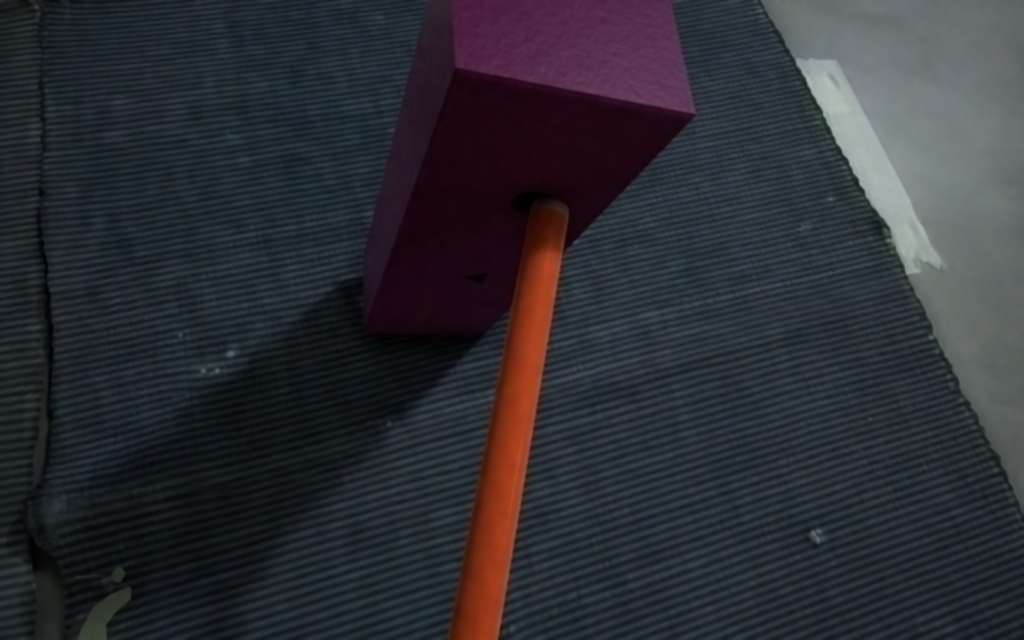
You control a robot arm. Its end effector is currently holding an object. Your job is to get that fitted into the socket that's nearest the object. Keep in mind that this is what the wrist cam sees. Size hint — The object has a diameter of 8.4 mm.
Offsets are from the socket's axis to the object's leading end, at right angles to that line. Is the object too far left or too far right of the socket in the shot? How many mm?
Right, 3.8 mm
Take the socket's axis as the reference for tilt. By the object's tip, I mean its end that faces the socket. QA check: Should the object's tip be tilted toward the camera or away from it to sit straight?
The tip should be tilted 2° toward the camera.
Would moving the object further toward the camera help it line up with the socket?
No
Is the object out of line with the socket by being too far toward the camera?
Yes
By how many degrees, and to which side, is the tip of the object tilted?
15° to the right
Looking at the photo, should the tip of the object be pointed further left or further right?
It should be pointed further left.
